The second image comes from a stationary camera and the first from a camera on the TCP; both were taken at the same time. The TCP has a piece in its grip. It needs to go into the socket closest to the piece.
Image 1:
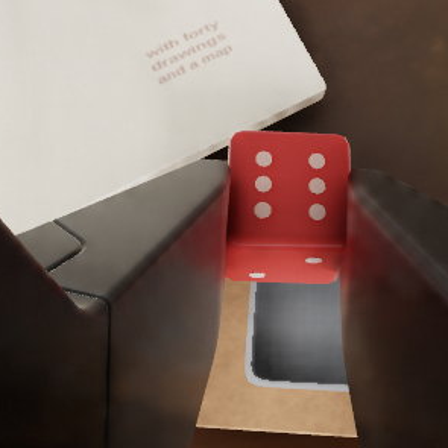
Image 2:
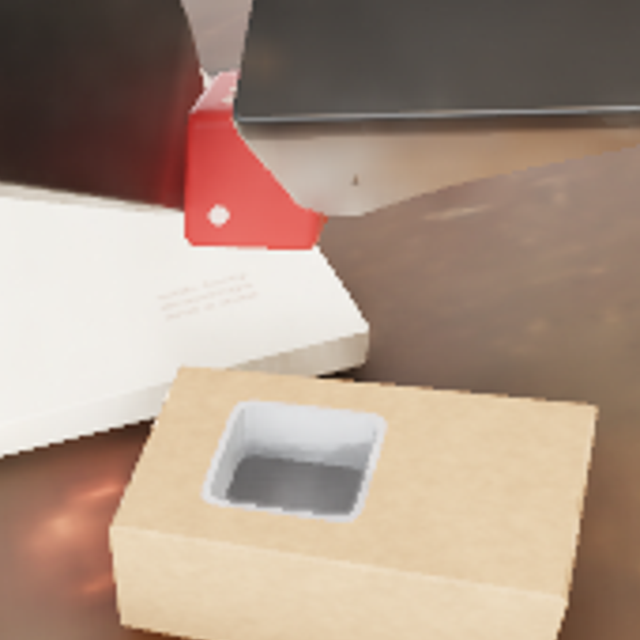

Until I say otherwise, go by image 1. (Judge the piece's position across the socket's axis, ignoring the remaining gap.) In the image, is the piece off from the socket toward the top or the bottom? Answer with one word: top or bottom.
top
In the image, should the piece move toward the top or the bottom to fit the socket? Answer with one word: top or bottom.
bottom
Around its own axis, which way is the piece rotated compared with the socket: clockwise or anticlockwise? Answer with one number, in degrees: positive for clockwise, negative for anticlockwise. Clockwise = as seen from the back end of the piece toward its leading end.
-2
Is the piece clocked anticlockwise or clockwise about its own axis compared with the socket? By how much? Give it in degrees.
Anticlockwise, 2°
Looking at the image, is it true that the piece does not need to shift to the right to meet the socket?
No
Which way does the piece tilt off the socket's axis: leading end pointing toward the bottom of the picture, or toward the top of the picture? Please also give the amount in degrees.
Down, 11°
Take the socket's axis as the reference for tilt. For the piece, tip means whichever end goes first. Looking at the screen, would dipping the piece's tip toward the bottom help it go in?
No
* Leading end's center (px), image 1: (280, 229)
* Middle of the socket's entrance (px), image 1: (310, 321)
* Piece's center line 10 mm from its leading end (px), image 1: (287, 198)
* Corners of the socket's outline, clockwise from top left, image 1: (258, 258), (368, 266), (365, 387), (249, 379)
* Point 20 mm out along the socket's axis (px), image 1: (325, 311)
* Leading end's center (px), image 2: (260, 226)
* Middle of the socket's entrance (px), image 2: (293, 458)
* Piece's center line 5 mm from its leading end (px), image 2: (263, 179)
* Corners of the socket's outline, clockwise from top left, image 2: (241, 403), (381, 419), (352, 519), (205, 498)
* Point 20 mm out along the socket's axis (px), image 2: (300, 319)
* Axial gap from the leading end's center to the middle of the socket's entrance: 24.8 mm
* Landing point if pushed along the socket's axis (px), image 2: (257, 401)
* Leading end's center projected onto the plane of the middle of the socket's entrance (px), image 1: (270, 254)
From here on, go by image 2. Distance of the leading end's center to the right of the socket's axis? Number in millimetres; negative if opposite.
-4.5
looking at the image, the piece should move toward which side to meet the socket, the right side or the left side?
the right side
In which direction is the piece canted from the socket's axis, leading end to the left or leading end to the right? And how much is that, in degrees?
Left, 2°
